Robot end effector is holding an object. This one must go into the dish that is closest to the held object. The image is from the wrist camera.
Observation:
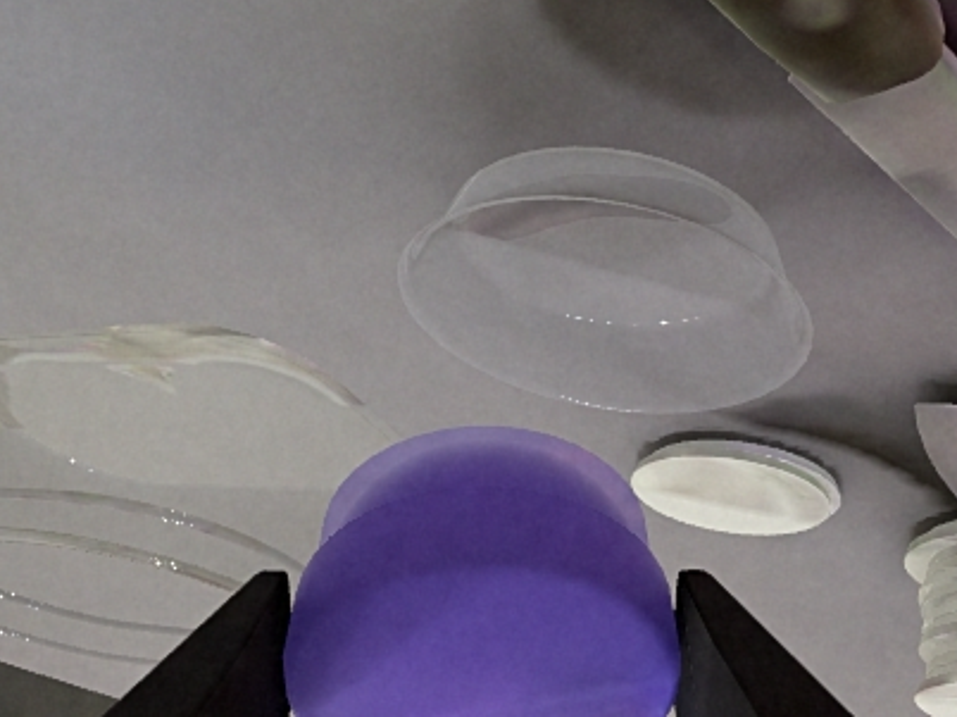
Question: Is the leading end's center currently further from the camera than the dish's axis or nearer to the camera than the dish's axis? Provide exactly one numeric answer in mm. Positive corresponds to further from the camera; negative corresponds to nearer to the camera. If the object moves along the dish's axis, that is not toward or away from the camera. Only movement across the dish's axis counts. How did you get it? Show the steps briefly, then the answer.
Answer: Leading end at (484,542), dish at (598,317)
Gap along the axis ≈ 37.6 mm
Pushed straight in, it lands at (543,269)
Its miss has a component of 36.5 px nearer to the camera
Scale that way ≈ 3.55 px/mm
Offset = 36.5 / 3.55 = 10.3 mm
Answer: -10.3
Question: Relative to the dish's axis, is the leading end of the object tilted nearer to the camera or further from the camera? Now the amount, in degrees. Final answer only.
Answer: further, 23°
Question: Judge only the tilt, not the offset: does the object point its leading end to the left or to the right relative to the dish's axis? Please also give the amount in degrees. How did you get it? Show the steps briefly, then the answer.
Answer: Leading end at (484,542)
10 mm back along its center line: (483,619)
If it were straight, that would be at (465,633)
The difference has a component of 15.8 px to the right
At about 9.18 px/mm, that's 15.8 / 9.18 = 1.7 mm
Its tail end leans asin(1.7 / 10) = 10° that way, so its leading end points to the left
Answer: left, 10°
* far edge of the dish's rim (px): (578,399)
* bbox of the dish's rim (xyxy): [409, 203, 799, 407]
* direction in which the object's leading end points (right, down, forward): [-0.01, -0.49, 0.87]
